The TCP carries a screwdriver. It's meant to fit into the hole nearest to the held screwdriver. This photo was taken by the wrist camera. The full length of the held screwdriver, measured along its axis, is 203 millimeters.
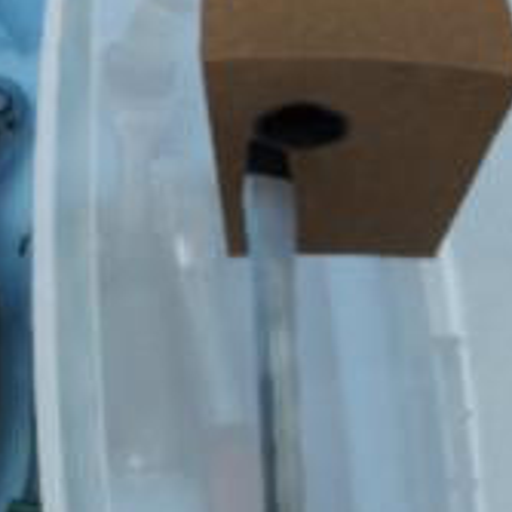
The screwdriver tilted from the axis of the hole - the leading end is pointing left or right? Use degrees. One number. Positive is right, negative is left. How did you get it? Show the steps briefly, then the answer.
Leading end at (266, 145)
30 mm back along its center line: (277, 350)
If it were straight, that would be at (274, 349)
The difference has a component of 2.2 px right
At about 8.99 px/mm, that's 2.2 / 8.99 = 0.2 mm
Its rear end leans asin(0.2 / 30) = 0° that way
Final answer: 0
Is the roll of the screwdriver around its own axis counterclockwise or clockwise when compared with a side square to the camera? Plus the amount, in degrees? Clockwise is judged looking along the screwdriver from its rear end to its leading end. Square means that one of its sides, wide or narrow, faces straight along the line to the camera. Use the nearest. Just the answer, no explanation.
Clockwise, 26 degrees
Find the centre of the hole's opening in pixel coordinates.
(302, 128)
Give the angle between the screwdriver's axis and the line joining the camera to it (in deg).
53 degrees
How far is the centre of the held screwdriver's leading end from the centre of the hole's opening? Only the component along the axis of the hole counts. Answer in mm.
2.7 mm
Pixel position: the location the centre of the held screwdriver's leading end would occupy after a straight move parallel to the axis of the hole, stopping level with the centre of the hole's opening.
(265, 130)
